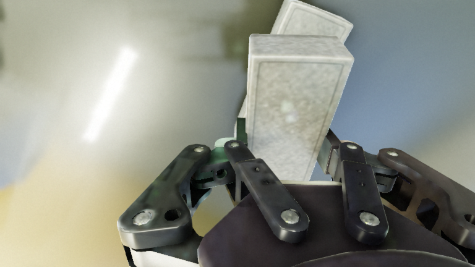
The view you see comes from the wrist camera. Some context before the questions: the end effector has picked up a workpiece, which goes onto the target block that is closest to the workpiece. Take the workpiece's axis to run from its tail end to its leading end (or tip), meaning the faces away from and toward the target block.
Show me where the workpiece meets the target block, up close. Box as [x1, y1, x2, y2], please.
[160, 0, 410, 250]
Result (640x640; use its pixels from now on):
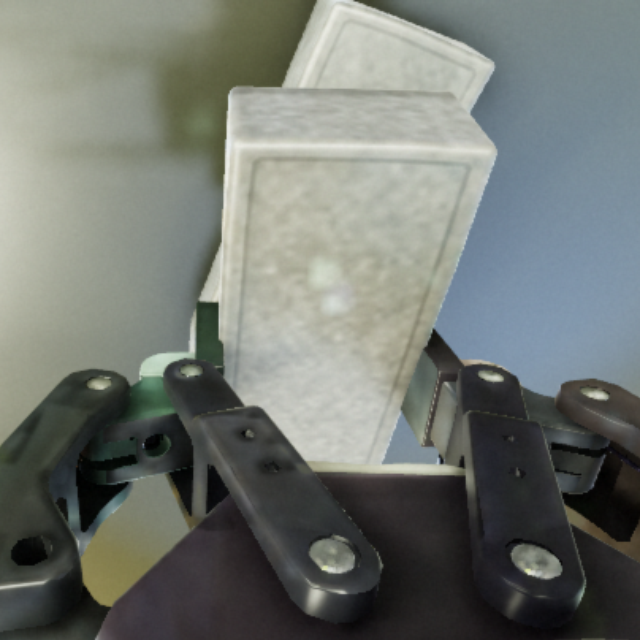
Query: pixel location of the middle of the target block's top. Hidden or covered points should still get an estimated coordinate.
(317, 238)
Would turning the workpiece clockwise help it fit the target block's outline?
Yes.
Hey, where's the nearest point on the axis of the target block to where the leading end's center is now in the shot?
(330, 285)
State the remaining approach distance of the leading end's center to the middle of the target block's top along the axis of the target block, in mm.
29.7 mm
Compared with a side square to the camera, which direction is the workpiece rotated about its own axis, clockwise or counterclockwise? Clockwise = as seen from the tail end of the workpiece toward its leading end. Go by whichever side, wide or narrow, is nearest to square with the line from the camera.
Clockwise
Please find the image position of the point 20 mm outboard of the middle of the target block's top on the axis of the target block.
(326, 268)
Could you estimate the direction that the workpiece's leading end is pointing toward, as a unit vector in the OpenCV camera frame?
[0.02, -0.68, 0.73]
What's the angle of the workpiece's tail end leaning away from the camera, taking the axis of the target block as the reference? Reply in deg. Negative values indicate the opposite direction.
+7
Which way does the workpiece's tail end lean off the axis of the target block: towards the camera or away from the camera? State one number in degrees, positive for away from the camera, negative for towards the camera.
+7
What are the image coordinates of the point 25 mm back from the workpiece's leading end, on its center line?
(312, 370)
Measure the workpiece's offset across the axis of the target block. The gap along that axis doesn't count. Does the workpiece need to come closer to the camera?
Yes.
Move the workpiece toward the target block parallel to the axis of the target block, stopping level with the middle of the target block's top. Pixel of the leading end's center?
(293, 259)
